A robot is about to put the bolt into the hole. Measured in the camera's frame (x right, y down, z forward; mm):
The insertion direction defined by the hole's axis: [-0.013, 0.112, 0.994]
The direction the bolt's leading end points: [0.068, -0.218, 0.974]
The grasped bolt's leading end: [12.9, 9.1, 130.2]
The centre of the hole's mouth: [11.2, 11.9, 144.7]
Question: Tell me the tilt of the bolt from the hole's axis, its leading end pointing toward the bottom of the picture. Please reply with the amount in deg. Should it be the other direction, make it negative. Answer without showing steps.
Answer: -19
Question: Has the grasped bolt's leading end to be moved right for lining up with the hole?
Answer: no
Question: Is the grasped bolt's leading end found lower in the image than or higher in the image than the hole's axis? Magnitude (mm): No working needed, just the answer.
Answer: higher, 1.2 mm
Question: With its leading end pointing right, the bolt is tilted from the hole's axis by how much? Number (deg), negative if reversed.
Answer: 5
